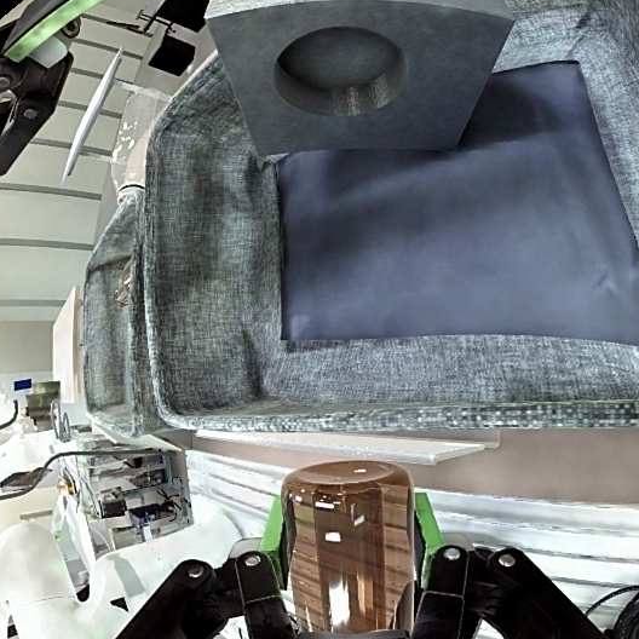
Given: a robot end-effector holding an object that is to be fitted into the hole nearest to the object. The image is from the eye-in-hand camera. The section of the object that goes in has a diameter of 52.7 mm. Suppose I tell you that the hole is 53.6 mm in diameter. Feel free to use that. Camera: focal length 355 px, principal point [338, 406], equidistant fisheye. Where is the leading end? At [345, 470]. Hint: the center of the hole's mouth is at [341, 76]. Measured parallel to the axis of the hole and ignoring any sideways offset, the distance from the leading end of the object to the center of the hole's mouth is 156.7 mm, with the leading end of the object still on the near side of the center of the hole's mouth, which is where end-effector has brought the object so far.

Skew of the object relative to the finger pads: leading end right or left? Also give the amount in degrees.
Left, 2°
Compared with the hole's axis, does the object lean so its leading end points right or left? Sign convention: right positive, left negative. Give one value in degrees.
-1
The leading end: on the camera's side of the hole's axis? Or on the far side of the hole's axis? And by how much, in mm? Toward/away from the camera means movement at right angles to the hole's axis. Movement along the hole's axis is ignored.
Far side, 30 mm
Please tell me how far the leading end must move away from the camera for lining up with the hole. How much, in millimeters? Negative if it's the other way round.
-30
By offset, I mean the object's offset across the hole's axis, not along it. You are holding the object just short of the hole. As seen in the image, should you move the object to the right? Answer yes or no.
Yes
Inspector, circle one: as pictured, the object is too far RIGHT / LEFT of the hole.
Left
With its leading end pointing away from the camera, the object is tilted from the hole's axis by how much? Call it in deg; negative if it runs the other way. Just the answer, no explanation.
+1
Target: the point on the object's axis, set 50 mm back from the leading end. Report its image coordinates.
[352, 582]
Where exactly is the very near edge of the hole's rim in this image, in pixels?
[338, 26]
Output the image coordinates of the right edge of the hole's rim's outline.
[408, 76]
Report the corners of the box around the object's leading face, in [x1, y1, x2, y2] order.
[284, 458, 407, 486]
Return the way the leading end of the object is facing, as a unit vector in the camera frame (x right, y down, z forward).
[-0.07, -1.00, -0.04]
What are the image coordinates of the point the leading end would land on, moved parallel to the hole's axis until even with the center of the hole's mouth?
[325, 121]
